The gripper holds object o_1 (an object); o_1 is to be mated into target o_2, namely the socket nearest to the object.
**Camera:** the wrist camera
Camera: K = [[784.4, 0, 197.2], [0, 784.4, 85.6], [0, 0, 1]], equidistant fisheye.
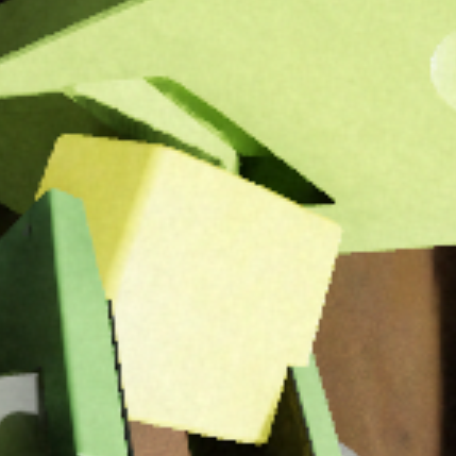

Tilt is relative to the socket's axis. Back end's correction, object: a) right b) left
b
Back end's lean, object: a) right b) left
a
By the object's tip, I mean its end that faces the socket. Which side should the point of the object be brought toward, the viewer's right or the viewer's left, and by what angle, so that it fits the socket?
The viewer's right, 2.7°
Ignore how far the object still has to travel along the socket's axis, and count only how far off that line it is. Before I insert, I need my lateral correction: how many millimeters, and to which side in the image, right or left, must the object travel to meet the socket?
2.0 mm, left
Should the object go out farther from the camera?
Yes
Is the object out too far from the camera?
No
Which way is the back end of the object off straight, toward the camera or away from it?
Away from the camera, by 12.0°.
